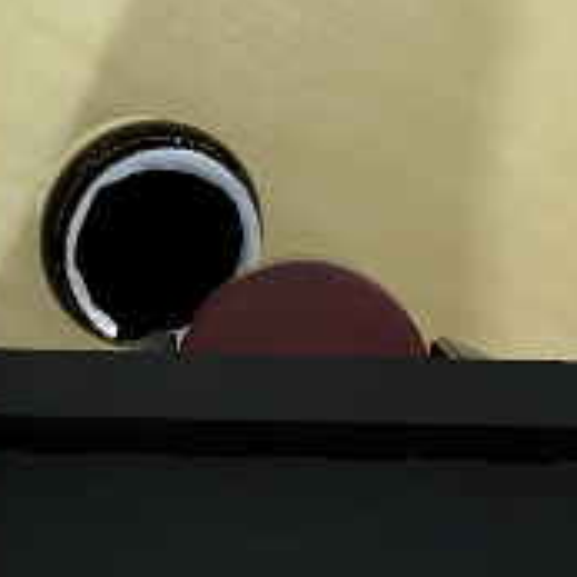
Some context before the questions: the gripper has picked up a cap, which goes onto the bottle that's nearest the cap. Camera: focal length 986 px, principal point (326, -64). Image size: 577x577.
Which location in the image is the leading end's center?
(302, 389)

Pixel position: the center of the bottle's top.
(166, 247)

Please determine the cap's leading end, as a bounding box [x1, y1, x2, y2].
[172, 253, 431, 535]

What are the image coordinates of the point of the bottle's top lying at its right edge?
(261, 243)

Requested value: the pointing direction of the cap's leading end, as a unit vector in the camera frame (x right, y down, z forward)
[-0.03, 0.25, 0.97]

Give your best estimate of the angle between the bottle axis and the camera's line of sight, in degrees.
10 degrees

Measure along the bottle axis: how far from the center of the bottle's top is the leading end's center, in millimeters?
Unclear from nearly end-on: probably 17 to 38 mm. A side view would help.

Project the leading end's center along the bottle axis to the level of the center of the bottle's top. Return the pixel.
(261, 343)

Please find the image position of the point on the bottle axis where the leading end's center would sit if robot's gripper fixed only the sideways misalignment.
(188, 274)

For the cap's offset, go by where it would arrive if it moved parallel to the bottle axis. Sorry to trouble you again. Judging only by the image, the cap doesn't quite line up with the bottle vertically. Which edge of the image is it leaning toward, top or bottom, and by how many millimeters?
Bottom, 18.0 mm

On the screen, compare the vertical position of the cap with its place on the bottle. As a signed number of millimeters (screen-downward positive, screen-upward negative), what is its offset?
+18.0 mm

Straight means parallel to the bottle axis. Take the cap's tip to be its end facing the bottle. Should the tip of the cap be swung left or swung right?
It should be swung left.

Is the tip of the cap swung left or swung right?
It's swung right.

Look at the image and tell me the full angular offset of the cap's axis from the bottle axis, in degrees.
14 degrees

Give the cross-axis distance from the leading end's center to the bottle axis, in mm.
25.7 mm
